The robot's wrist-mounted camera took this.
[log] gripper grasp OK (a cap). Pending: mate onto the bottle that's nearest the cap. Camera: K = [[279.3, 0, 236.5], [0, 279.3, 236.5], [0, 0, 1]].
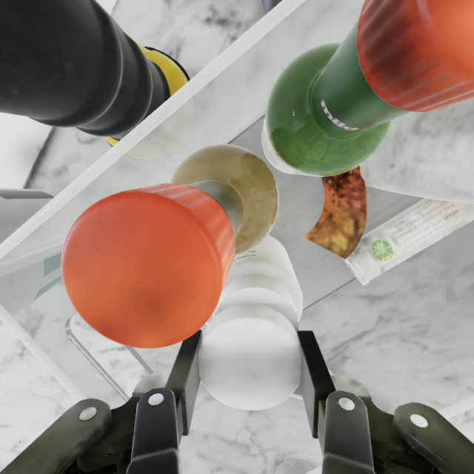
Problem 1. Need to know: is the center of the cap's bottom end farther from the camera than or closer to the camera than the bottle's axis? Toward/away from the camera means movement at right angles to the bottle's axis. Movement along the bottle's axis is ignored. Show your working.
Leading end at (249, 347), bottle at (255, 326)
Gap along the axis ≈ 1.9 mm
Pushed straight on, it lands at (250, 345)
Its miss has a component of 18.8 px farther from the camera
Scale that way ≈ 1.84 px/mm
Offset = 18.8 / 1.84 = 10.2 mm
Answer: farther

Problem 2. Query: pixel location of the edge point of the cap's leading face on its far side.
(248, 389)

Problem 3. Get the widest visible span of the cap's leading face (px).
98 px

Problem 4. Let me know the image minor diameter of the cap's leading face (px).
86 px

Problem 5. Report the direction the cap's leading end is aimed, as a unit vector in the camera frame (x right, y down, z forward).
[0.04, -0.22, 0.97]

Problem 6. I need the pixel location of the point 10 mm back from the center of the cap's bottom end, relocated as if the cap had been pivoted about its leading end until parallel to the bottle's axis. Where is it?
(249, 361)

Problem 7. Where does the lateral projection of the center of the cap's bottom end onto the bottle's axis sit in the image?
(255, 329)
